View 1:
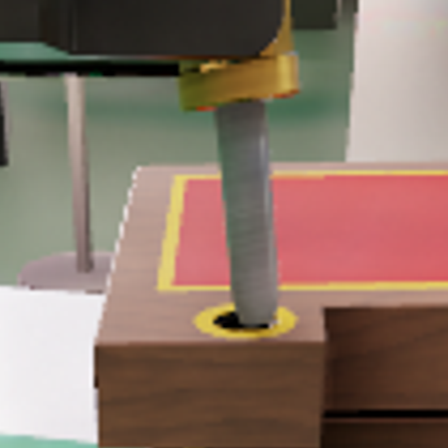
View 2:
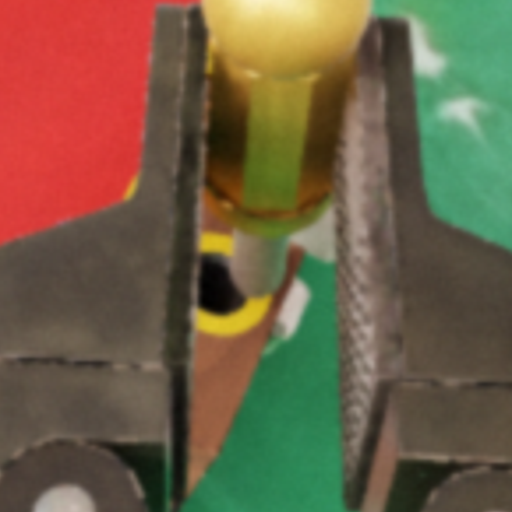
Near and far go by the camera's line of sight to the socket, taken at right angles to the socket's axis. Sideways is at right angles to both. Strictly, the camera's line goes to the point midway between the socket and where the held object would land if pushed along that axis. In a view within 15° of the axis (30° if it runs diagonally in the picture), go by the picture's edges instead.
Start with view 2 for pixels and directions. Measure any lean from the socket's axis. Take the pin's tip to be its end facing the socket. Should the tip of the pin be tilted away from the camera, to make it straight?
No
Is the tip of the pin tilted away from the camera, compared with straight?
Yes
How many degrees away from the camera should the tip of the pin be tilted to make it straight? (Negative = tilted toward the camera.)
-8°
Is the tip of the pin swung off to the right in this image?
Yes.
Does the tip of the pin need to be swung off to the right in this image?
No.
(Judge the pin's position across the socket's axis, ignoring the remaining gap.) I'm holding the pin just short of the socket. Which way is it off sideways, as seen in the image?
Right.
